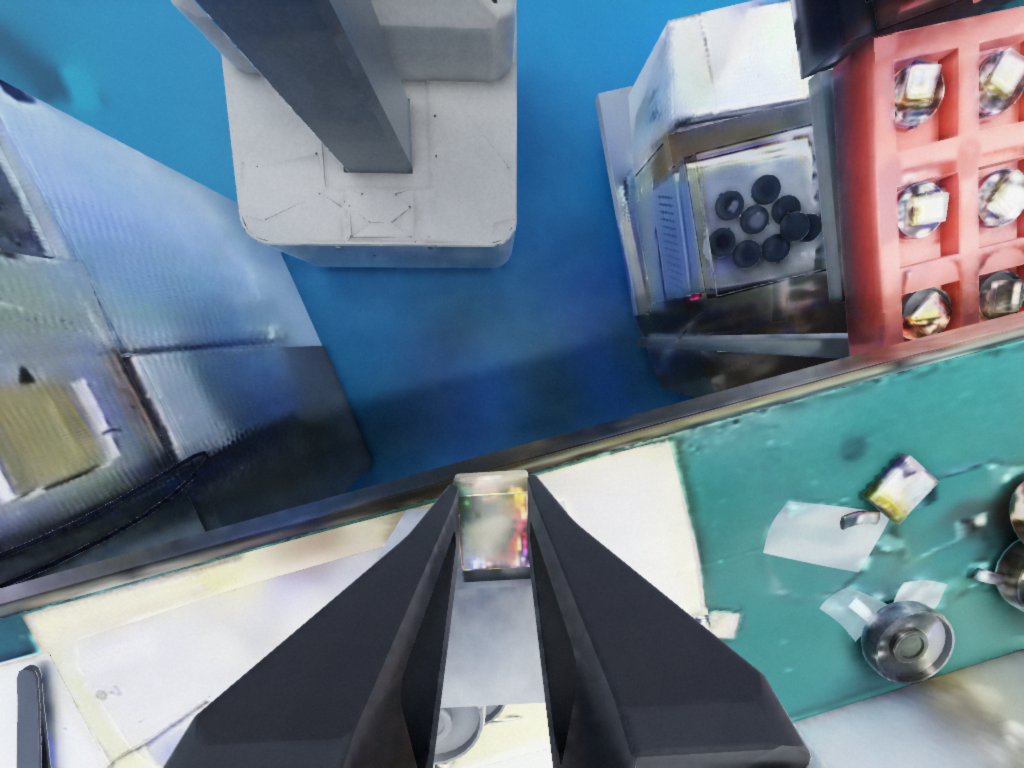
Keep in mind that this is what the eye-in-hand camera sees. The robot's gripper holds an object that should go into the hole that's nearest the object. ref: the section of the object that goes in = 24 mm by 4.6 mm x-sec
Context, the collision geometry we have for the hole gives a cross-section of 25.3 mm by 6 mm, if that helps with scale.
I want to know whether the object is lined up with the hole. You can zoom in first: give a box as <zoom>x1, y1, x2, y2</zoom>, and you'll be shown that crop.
<zoom>430, 460, 610, 640</zoom>
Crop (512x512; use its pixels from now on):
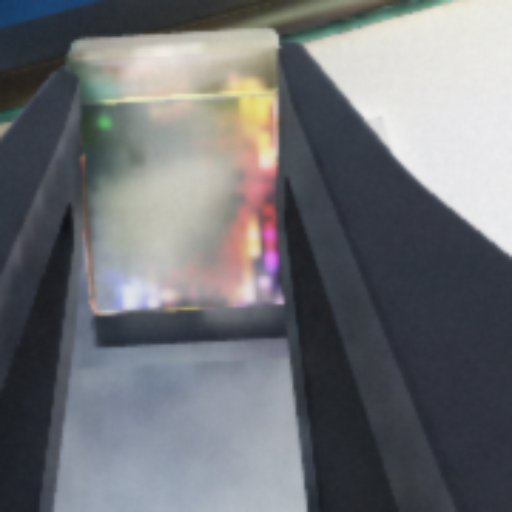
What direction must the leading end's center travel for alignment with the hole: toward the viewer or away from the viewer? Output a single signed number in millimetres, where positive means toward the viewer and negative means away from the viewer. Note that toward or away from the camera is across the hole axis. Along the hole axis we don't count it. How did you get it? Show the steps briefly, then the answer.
Leading end at (192, 299), hole at (195, 324)
Gap along the axis ≈ 1.9 mm
Pushed straight in, it lands at (193, 314)
Its miss has a component of 10.3 px away from the viewer
Scale that way ≈ 5.86 px/mm
Offset = 10.3 / 5.86 = 1.8 mm
=> +1.8
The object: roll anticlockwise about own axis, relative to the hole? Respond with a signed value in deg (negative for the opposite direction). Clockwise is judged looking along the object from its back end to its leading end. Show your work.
Across its leading end, its midline runs from (93, 305) to (291, 293)
Matched to the hole, that would run from (93, 304) to (291, 294)
So it's rolled about 1° anticlockwise
=> +1
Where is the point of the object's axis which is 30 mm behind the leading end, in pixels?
(174, 66)
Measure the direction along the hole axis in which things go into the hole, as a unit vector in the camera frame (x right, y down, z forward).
[0.06, 0.99, 0.14]
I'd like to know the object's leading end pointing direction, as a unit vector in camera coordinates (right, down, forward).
[0.06, 0.99, 0.16]
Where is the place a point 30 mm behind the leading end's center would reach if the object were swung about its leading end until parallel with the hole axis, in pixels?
(174, 64)
